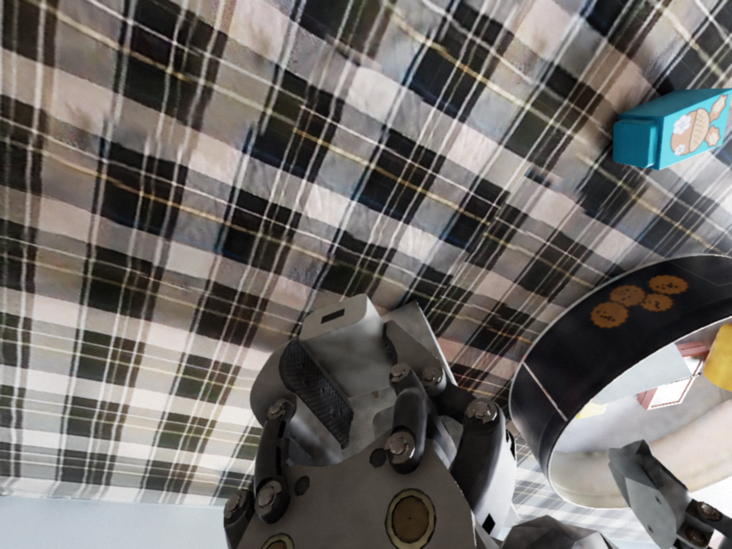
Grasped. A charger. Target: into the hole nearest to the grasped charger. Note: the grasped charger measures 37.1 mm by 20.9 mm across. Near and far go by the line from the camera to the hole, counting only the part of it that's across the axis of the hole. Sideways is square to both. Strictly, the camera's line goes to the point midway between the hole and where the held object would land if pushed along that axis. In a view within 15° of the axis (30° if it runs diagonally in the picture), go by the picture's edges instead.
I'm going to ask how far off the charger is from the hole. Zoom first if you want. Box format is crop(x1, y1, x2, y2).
crop(260, 280, 480, 500)
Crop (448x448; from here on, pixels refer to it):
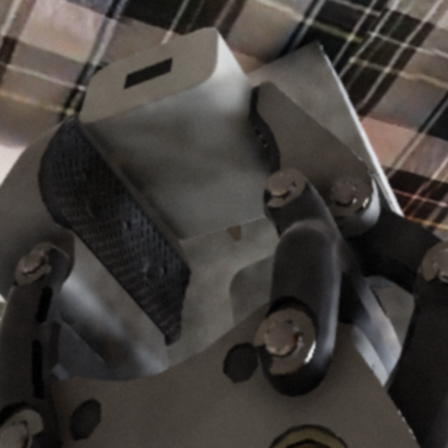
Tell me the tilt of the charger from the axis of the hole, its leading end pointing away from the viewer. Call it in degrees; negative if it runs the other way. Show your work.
If it were straight, the charger would be seen about 43° from end-on
It's seen about 43° from end-on
Its rear end leans 43 - 43 = 0°
Final answer: 0
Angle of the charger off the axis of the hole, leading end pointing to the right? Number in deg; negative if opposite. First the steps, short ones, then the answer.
Leading end at (259, 228)
50 mm back along its center line: (175, 111)
If it were straight, that would be at (173, 114)
The difference has a component of 3.6 px to the right
At about 4.07 px/mm, that's 3.6 / 4.07 = 0.9 mm
Its rear end leans asin(0.9 / 50) = 1° that way, so its leading end points to the left
Final answer: -1
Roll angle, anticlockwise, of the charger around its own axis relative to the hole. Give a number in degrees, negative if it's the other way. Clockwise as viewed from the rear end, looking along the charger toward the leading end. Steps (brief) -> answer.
Across its leading end, its midline runs from (237, 234) to (281, 221)
Matched to the hole, that would run from (237, 238) to (281, 218)
So it's rolled about 9° clockwise
Final answer: -9
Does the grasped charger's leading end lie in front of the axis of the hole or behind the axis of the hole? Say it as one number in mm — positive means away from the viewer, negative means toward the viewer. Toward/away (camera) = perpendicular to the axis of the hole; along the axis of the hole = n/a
19.8
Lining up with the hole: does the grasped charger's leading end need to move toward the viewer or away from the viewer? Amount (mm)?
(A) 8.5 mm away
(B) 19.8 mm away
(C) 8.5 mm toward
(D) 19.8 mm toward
D
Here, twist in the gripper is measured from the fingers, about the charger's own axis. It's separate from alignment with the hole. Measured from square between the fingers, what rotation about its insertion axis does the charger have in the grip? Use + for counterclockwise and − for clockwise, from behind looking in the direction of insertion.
-7°
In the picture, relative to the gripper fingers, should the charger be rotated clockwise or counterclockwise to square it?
It should be rotated counterclockwise.
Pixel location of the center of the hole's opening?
(297, 283)
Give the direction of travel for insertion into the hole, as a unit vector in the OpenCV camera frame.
[0.46, 0.75, 0.48]
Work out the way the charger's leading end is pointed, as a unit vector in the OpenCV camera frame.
[0.45, 0.76, 0.47]
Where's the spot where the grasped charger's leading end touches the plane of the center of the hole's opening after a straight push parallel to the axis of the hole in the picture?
(263, 234)
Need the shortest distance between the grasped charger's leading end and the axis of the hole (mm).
19.8
